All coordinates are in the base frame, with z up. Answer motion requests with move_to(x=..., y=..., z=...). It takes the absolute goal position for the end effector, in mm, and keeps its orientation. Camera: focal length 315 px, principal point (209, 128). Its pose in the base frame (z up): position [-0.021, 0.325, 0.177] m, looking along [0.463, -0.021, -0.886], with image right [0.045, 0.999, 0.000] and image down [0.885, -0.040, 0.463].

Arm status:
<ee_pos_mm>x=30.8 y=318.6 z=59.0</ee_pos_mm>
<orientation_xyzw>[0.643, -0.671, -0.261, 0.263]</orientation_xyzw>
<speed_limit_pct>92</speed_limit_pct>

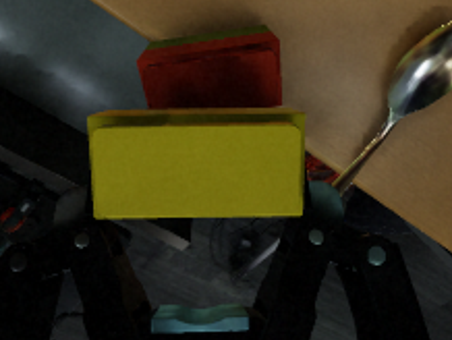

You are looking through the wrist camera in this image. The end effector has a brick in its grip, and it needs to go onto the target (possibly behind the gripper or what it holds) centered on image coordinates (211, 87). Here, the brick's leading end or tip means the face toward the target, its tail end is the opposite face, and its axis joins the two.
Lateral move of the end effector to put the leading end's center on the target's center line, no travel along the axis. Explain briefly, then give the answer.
Now at x=30.8 y=318.6 z=59.0
Move by x=-10.5 y=5.2 z=0.0
x: 30.8 - 10.5 = 20.3
y: 318.6 + 5.2 = 323.8
z: 59.0 + 0.0 = 59.0
Final answer: move_to(x=20.3, y=323.8, z=59.0)
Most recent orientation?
[0.643, -0.671, -0.261, 0.263]
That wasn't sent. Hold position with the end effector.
move_to(x=30.8, y=318.6, z=59.0)
